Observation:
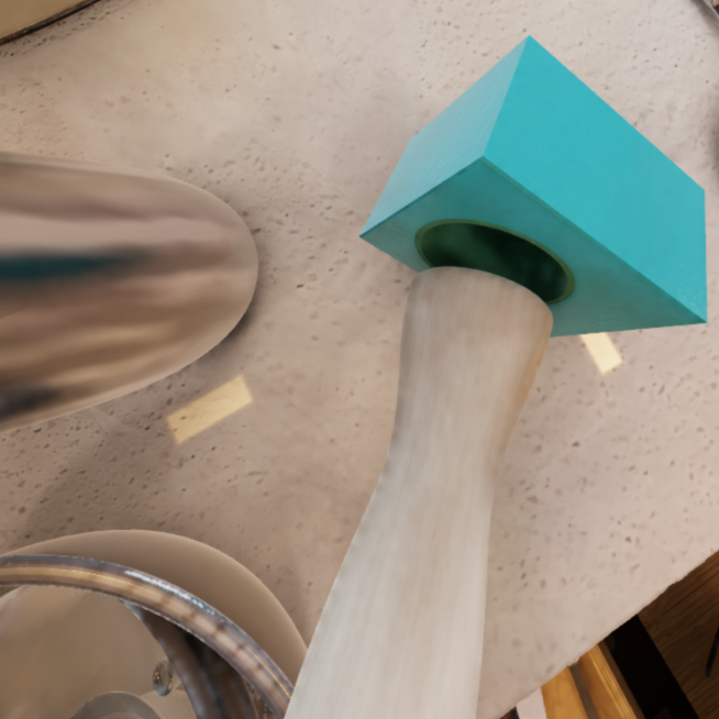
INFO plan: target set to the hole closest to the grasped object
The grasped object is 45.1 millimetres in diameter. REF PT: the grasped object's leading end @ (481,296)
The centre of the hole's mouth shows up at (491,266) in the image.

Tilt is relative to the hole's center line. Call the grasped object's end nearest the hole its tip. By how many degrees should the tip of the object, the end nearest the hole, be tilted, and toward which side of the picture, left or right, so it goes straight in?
3° to the right

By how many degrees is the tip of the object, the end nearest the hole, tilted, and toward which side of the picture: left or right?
3° to the left

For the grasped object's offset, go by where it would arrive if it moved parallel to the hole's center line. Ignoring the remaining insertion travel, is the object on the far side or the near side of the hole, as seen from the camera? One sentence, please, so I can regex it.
It is on the far side.

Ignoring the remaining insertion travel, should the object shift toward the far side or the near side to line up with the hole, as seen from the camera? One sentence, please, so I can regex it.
It should shift toward the near side.
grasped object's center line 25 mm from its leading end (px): (461,379)
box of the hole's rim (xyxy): [420, 222, 567, 303]
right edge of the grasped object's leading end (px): (549,316)
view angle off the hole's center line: 65 degrees
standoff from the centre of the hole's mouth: 6.9 mm
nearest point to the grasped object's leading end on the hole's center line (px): (484,287)
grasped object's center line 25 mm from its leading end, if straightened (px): (456,378)
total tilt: 3 degrees
